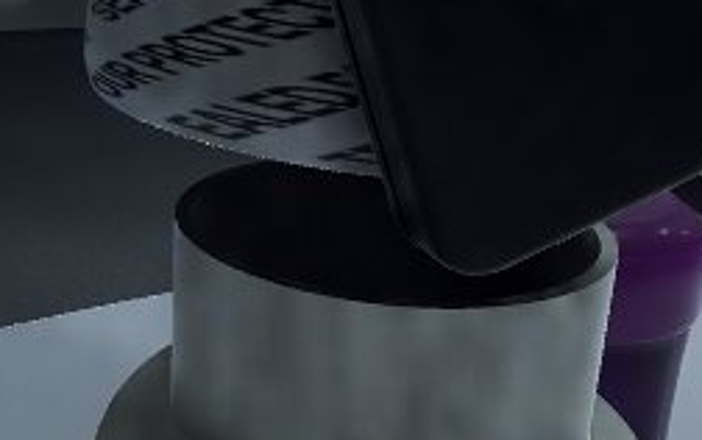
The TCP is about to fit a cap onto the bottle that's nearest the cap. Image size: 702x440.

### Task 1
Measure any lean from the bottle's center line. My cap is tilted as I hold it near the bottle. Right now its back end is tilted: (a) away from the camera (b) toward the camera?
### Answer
a

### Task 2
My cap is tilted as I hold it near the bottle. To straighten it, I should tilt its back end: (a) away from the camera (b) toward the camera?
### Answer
b

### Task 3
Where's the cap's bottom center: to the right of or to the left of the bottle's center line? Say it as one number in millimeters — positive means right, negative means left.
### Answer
-6.0

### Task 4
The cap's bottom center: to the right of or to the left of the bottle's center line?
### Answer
Left

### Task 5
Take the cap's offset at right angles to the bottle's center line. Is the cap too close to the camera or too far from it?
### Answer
Too far

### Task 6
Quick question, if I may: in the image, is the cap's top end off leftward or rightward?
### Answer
It is off 6° rightward.
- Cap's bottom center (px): (323, 109)
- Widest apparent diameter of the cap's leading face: 486 px
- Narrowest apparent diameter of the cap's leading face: 100 px
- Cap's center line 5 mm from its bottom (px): (334, 50)
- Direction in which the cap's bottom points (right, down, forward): [-0.15, 0.95, 0.26]

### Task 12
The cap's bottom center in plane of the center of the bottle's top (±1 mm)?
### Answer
No
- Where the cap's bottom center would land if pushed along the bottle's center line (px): (319, 183)
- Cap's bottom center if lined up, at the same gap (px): (398, 134)
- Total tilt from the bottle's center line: 6°
